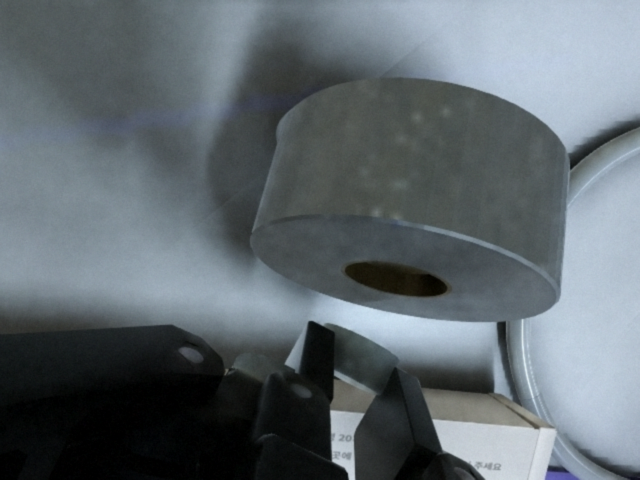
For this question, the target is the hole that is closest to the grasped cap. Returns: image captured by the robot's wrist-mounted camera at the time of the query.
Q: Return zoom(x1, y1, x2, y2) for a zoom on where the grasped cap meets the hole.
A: zoom(260, 180, 500, 420)
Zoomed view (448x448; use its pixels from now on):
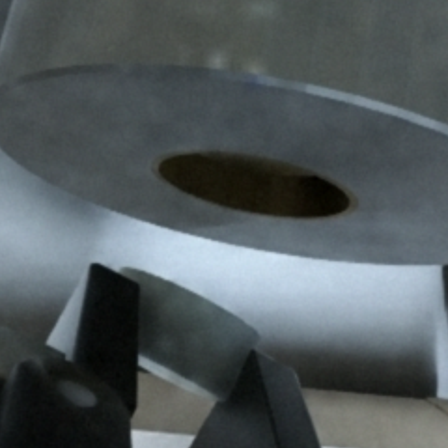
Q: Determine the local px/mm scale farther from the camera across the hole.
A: 2.2
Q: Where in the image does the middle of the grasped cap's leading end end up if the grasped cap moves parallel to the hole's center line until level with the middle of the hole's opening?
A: [208, 209]
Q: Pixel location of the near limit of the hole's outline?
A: [259, 159]
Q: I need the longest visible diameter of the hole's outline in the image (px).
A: 194 px
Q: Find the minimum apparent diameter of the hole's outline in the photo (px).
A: 53 px
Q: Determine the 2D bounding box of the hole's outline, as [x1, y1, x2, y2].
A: [158, 153, 349, 217]
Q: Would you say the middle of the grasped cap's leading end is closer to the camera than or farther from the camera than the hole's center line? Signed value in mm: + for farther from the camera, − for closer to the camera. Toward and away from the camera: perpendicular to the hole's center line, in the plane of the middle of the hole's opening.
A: 15.6
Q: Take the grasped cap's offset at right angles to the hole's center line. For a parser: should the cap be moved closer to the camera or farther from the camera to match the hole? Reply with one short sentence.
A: It should be moved closer to the camera.
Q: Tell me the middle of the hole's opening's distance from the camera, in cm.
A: 12.5 cm
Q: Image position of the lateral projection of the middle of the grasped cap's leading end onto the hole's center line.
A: [232, 293]
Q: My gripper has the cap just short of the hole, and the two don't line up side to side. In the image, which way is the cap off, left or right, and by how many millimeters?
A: Left, 5.3 mm
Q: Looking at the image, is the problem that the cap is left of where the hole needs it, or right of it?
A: It's left of it.
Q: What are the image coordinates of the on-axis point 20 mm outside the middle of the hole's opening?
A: [223, 343]
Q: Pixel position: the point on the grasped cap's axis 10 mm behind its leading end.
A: [158, 369]
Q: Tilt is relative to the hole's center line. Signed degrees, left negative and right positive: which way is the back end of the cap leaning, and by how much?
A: -14°
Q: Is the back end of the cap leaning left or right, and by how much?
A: Left, 14°
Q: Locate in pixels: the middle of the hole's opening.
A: [252, 187]
